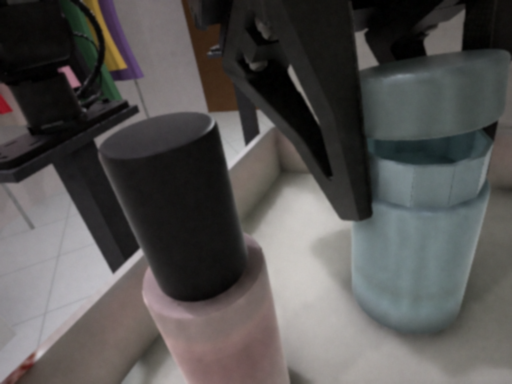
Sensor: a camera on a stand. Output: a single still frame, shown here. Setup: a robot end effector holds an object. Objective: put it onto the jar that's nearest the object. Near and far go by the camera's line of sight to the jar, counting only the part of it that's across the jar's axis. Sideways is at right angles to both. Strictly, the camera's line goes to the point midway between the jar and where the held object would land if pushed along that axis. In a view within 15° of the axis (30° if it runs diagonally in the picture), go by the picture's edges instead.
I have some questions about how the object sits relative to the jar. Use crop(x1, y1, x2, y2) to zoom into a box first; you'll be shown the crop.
crop(280, 10, 510, 240)
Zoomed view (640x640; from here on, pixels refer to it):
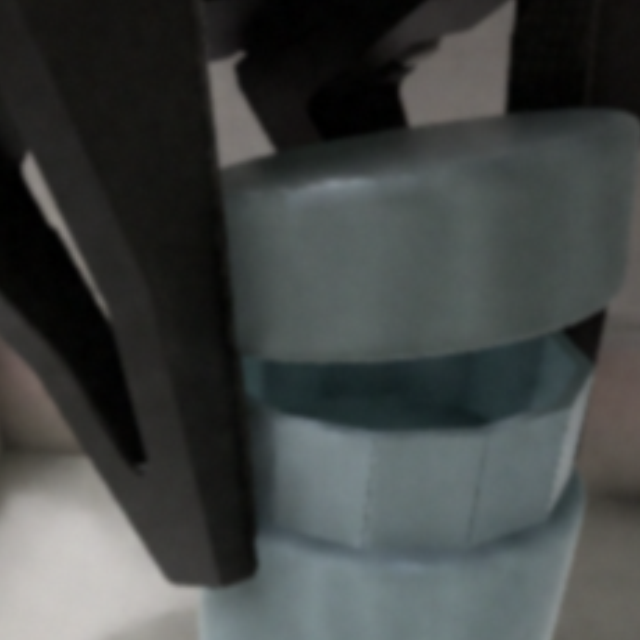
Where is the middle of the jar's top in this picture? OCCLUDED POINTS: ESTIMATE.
(390, 359)
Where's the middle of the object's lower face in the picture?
(382, 305)
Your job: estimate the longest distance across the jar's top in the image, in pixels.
374
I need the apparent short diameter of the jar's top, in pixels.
140
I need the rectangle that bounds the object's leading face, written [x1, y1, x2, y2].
[184, 257, 624, 366]
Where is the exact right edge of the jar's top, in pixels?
(592, 364)
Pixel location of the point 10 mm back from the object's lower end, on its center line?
(382, 210)
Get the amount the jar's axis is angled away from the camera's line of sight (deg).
65.9
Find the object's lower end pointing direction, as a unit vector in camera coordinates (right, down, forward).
[0.20, 0.90, 0.39]
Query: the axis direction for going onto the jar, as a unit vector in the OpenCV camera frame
[0.16, 0.84, 0.52]
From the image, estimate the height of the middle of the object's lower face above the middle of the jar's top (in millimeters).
4.8
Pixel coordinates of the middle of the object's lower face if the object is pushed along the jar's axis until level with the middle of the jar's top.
(378, 346)
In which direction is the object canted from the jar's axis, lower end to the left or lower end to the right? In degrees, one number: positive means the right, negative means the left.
5.5
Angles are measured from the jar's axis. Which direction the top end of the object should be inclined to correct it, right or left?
It should be inclined to the right.
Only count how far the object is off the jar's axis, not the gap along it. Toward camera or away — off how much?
3.4 mm away from the camera.
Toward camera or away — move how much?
3.4 mm toward the camera.
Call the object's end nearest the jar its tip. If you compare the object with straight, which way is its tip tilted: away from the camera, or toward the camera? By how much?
Toward the camera, 6.4 degrees
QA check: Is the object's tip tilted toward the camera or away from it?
The tip is tilted 6.4° toward the camera.
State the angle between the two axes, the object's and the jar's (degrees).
8.4
